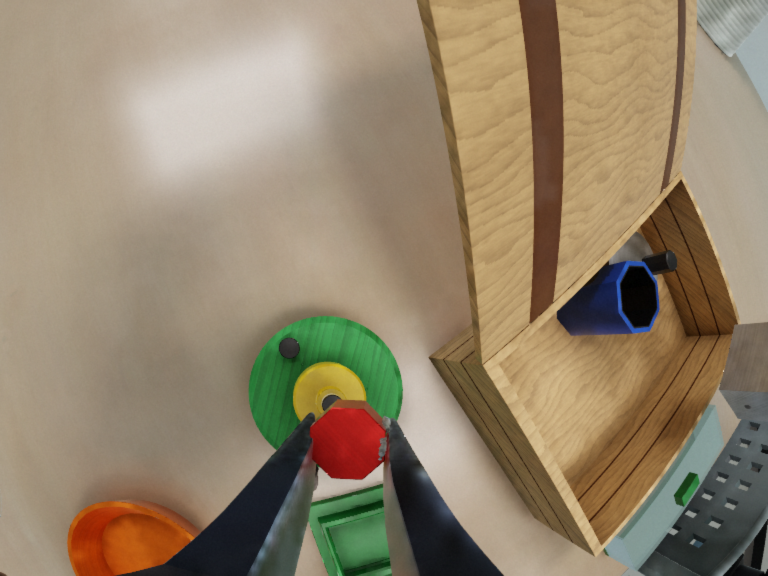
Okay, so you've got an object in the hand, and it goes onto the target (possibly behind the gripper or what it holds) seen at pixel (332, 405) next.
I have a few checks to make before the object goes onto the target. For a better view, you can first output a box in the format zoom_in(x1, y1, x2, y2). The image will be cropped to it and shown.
zoom_in(300, 380, 400, 480)
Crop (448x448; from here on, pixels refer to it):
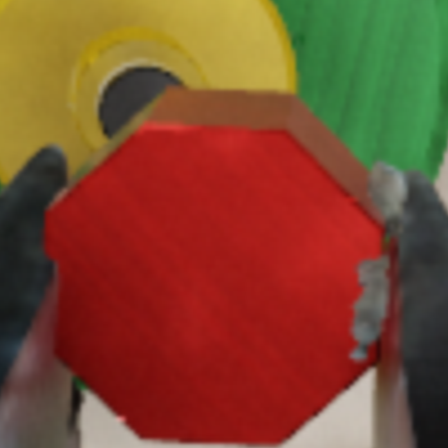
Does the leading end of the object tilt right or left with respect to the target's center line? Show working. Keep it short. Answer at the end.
Leading end at [227, 232]
10 mm back along its center line: [217, 270]
If it were straight, that would be at [251, 272]
The difference has a component of 33.2 px left
At about 16.16 px/mm, that's 33.2 / 16.16 = 2.1 mm
Its rear end leans asin(2.1 / 10) = 12° that way, so its leading end points right
Final answer: right
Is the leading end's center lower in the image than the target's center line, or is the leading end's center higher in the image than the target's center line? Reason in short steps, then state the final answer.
Leading end at [227, 232], target at [146, 113]
Gap along the axis ≈ 29.9 mm
Pushed straight on, it lands at [176, 144]
Its miss has a component of 31.3 px down in the image
Scale that way ≈ 11.52 px/mm
Offset = 31.3 / 11.52 = 2.7 mm
Final answer: lower
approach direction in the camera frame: [-0.23, 0.12, 0.97]
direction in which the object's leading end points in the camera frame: [-0.02, 0.14, 0.99]
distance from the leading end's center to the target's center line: 3.7 mm
